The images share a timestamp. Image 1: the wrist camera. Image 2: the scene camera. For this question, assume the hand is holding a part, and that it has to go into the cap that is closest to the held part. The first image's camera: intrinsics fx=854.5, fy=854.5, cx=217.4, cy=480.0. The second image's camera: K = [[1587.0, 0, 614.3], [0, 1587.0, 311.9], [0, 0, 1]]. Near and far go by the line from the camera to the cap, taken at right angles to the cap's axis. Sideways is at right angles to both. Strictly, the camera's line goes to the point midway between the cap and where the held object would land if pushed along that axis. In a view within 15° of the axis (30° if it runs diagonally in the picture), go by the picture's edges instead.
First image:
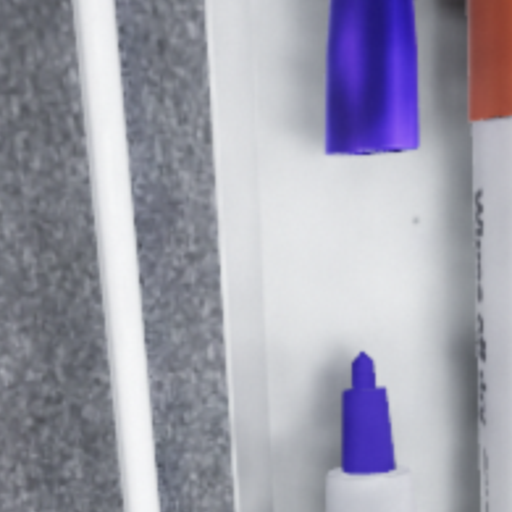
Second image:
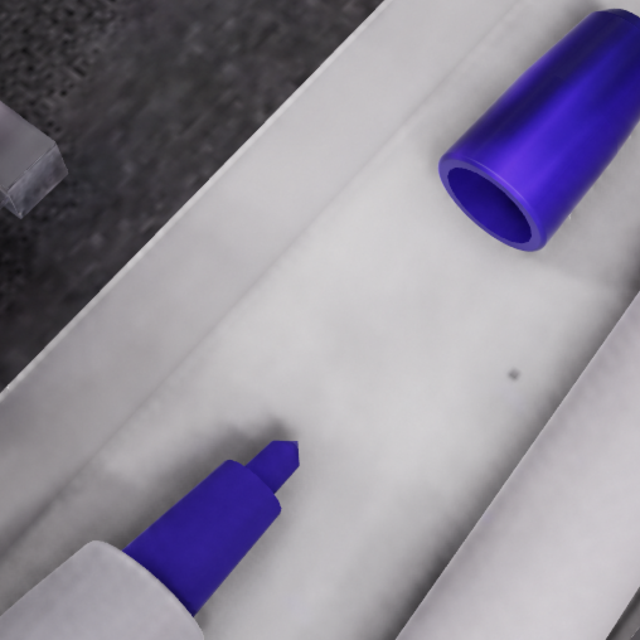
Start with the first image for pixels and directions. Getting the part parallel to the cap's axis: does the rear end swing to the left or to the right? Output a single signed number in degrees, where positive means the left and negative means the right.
3
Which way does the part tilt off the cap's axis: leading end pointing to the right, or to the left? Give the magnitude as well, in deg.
left, 3 degrees
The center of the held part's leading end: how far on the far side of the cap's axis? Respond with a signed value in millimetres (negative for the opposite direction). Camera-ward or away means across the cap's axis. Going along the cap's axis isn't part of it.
4.0
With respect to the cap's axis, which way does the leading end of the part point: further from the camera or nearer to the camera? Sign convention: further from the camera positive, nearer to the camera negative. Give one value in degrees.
8
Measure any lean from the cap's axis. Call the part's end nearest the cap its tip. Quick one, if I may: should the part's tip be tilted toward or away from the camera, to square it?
Toward
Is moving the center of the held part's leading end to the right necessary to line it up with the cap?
yes
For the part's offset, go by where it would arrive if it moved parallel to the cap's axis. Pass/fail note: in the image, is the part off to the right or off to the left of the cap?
Off to the left
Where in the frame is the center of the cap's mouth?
[371, 152]
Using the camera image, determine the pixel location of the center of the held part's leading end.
[362, 350]
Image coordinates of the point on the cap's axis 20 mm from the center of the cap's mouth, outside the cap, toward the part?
[372, 277]
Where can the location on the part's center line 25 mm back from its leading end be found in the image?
[369, 485]
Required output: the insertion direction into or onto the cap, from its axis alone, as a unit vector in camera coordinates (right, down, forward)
[-0.06, -0.95, -0.31]
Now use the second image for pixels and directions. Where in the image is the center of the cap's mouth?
[489, 205]
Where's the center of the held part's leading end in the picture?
[297, 441]
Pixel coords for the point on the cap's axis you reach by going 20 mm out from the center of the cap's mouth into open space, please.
[375, 336]
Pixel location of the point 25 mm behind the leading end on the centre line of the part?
[127, 614]
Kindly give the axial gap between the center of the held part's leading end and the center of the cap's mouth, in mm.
33.2 mm
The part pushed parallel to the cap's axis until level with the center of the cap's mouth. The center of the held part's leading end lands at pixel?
[488, 223]
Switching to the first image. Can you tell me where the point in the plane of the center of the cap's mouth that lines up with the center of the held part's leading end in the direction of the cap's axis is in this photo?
[360, 154]
